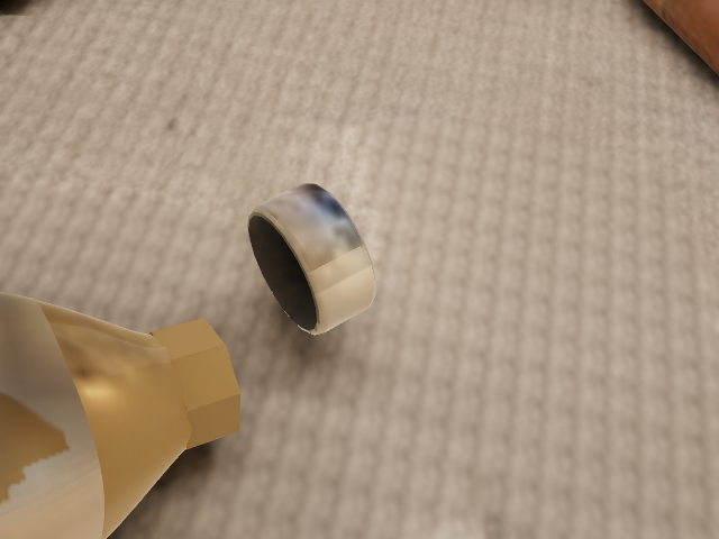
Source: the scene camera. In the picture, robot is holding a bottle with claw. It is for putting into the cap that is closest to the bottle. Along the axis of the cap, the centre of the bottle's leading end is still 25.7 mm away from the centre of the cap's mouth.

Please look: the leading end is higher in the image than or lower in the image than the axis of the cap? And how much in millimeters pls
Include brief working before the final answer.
Leading end at x=214, y=377, cap at x=282, y=273
Gap along the axis ≈ 25.7 mm
Pushed straight in, it lands at x=303, y=328
Its miss has a component of 58.0 px toward the bottom of the picture
Scale that way ≈ 3.99 px/mm
Offset = 58.0 / 3.99 = 14.5 mm
So: 14.5 mm lower
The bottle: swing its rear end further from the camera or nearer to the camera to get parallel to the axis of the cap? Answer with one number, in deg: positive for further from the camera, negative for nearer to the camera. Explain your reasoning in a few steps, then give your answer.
If it were straight, the bottle would be seen about 80° from end-on
It's seen about 71° from end-on
Its rear end leans 80 - 71 = 9° nearer to the camera, so its leading end points further from the camera
So: 9
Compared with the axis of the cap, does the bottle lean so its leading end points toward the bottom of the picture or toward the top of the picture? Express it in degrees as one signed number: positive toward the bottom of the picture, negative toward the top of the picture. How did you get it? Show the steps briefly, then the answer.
Leading end at x=214, y=377
30 mm back along its center line: x=91, y=415
If it were straight, that would be at x=99, y=440
The difference has a component of 25.7 px toward the top of the picture
At about 4.39 px/mm, that's 25.7 / 4.39 = 5.9 mm
Its rear end leans asin(5.9 / 30) = 11° that way, so its leading end points toward the bottom of the picture
So: 11
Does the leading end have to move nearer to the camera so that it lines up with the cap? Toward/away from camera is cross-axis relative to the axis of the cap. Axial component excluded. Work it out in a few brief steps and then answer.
Leading end at x=214, y=377, cap at x=282, y=273
Gap along the axis ≈ 25.7 mm
Pushed straight in, it lands at x=303, y=328
Its miss has a component of 7.2 px further from the camera
Scale that way ≈ 1.15 px/mm
Offset = 7.2 / 1.15 = 6.3 mm
So: Yes
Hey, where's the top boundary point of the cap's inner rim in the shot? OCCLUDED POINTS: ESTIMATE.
x=251, y=216
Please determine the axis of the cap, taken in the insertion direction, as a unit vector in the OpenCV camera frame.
[0.82, -0.44, 0.37]
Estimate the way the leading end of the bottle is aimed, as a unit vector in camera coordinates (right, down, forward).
[0.83, -0.22, 0.51]
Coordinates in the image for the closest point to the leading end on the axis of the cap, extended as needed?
x=189, y=321
